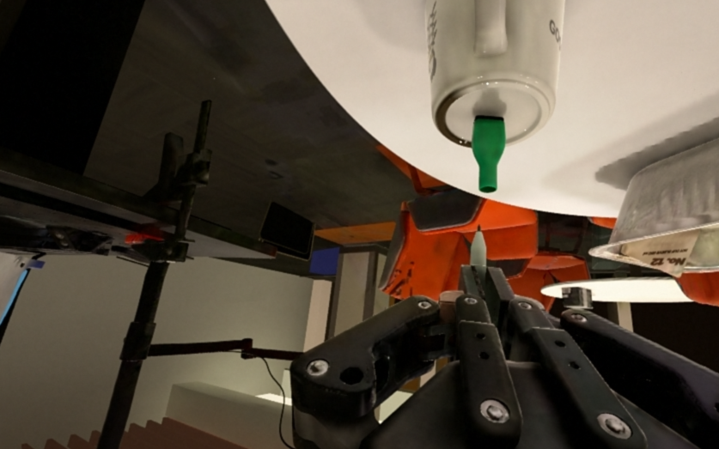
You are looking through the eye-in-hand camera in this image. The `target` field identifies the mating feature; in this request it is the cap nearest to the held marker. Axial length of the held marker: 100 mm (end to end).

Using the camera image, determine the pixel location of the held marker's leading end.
[479, 223]

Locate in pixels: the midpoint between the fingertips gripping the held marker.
[477, 283]

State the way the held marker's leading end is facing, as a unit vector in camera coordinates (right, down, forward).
[0.09, -0.96, 0.26]

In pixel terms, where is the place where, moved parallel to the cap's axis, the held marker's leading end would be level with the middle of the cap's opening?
[479, 188]

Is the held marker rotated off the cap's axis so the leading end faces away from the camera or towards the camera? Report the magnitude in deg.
0°

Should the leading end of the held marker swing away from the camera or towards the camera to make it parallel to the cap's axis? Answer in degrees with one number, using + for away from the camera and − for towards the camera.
0

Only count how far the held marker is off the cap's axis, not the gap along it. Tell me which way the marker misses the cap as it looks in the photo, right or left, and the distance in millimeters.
Left, 4.7 millimeters

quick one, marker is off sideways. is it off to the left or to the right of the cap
to the left

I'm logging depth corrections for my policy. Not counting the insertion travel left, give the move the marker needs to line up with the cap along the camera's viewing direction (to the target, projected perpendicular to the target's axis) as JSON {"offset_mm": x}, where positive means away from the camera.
{"offset_mm": 2.5}

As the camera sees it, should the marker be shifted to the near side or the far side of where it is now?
the far side
